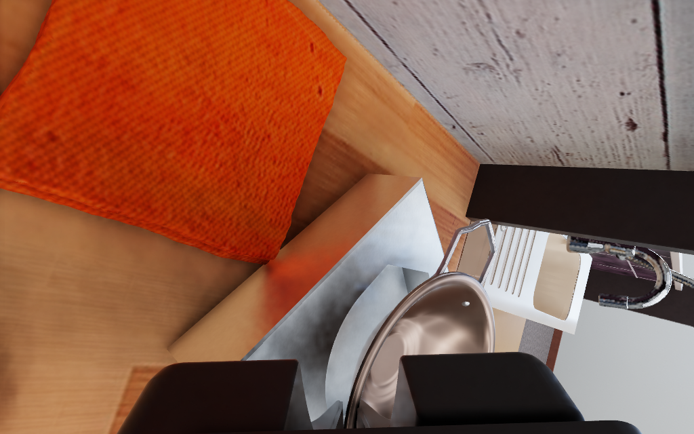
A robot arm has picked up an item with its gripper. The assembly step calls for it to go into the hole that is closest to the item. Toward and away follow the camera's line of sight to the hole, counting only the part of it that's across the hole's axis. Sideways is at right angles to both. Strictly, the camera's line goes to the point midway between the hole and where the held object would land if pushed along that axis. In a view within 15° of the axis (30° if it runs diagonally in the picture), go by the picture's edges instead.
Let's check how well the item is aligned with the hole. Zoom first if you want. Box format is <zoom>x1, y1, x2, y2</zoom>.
<zoom>250, 184, 500, 434</zoom>
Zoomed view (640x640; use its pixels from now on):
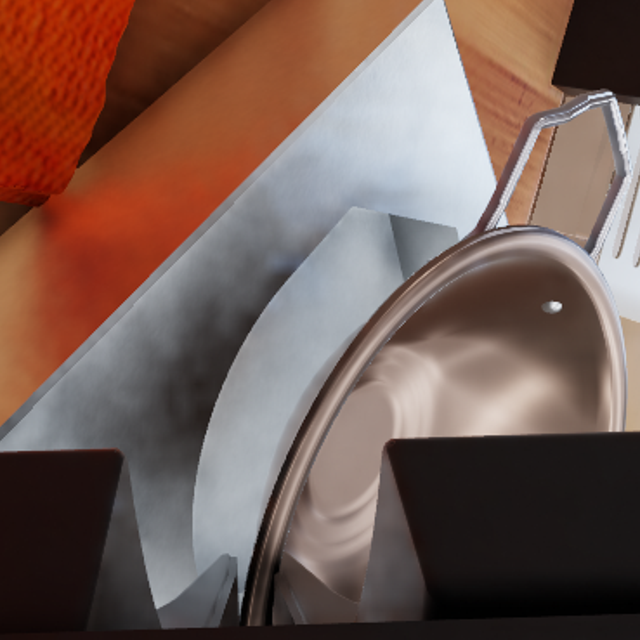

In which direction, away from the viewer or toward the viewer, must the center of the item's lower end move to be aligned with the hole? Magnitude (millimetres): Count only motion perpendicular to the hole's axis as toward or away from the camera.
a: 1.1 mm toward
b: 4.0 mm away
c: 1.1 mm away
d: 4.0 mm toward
b

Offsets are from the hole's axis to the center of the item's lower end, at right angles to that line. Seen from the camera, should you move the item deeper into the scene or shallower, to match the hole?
Deeper

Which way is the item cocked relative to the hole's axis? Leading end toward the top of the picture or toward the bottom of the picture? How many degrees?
Up, 1°
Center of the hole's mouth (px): (354, 428)
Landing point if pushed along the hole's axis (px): (336, 441)

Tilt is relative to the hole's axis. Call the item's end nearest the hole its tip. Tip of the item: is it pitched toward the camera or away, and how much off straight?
Away, 4°

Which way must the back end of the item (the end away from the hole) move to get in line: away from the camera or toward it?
Away from the camera
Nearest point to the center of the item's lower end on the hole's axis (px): (367, 434)
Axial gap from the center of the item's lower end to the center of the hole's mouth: 3.4 mm
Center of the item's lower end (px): (349, 448)

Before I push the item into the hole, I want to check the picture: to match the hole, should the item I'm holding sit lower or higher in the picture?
higher

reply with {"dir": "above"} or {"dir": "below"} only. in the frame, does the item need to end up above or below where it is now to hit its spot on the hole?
{"dir": "above"}
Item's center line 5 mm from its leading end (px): (368, 459)
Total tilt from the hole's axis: 4°
